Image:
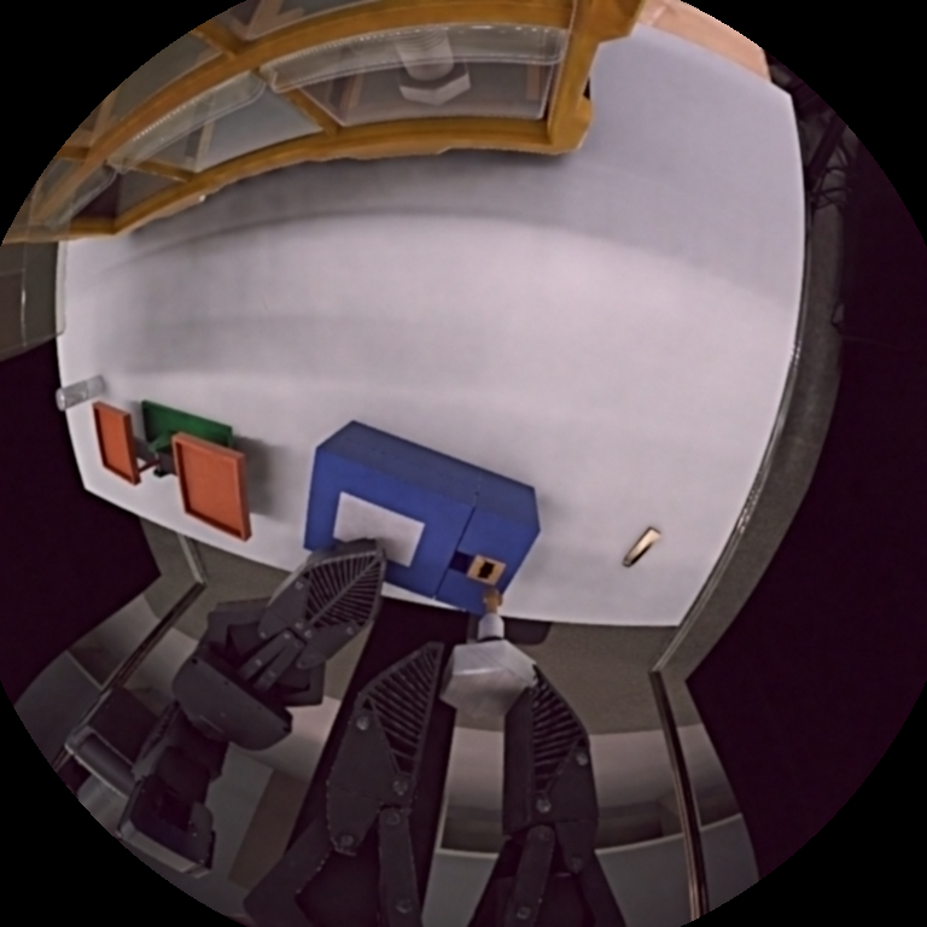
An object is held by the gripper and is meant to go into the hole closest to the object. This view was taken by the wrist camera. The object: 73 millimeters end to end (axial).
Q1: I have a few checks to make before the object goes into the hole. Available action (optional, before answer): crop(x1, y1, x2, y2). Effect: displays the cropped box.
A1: crop(410, 540, 540, 670)
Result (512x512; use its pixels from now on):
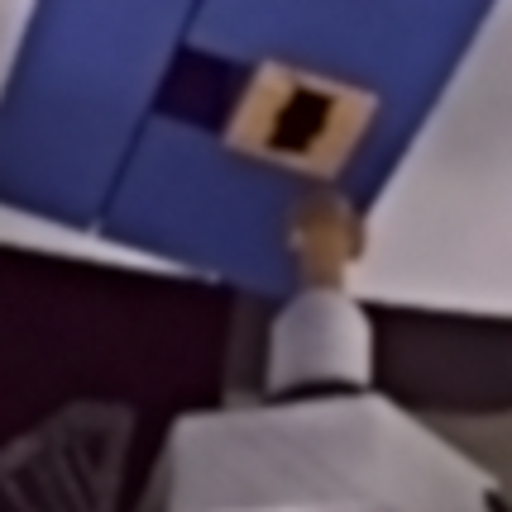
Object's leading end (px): [326, 194]
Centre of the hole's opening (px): [300, 123]
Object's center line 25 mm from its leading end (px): [321, 313]
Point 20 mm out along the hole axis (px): [291, 216]
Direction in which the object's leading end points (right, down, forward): [0.09, -0.32, 0.94]
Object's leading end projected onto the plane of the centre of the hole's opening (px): [330, 143]
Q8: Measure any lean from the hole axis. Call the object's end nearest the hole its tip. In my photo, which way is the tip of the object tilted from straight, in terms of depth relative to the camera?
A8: Away from the camera
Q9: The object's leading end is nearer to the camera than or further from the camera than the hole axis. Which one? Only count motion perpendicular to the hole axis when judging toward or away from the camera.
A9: Further
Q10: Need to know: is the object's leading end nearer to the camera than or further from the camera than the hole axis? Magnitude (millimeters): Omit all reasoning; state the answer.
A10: Further, 3.5 mm
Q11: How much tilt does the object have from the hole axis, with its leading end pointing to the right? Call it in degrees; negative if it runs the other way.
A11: -1
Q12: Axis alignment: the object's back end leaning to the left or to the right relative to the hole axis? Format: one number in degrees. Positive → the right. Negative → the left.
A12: 1
